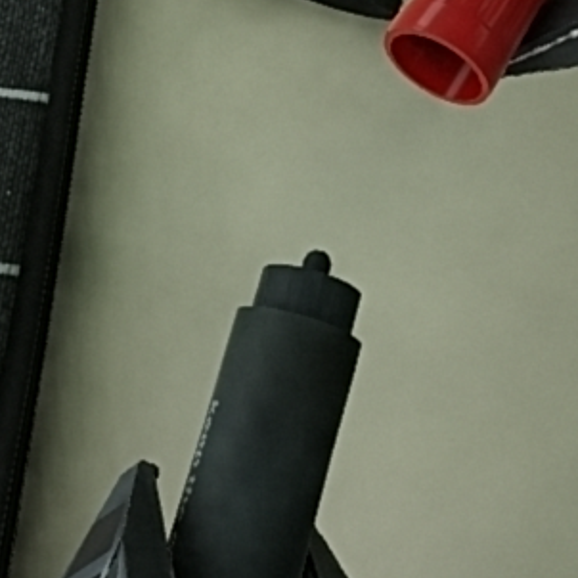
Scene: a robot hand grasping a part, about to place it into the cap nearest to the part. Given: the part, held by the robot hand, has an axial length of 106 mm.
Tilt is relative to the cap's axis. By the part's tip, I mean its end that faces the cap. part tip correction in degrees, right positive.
16.1
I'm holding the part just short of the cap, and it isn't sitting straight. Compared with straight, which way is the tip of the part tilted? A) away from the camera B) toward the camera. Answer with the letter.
A
